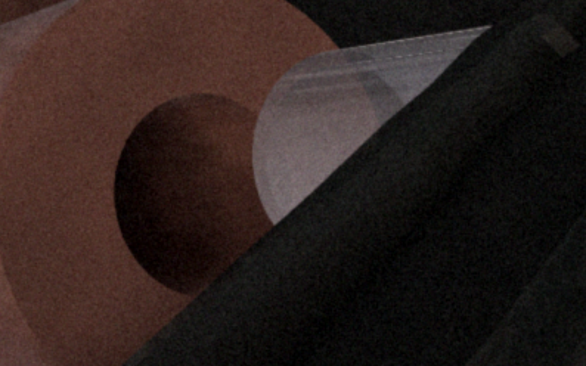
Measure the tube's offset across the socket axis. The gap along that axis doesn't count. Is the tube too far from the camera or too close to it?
Too close to the camera, by 2 mm.
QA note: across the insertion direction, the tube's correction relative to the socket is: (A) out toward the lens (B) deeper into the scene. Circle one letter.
B
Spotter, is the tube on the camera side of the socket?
Yes
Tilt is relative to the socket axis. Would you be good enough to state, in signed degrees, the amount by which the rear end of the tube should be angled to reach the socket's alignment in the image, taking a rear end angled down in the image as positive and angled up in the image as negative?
-4°
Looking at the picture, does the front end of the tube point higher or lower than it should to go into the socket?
higher
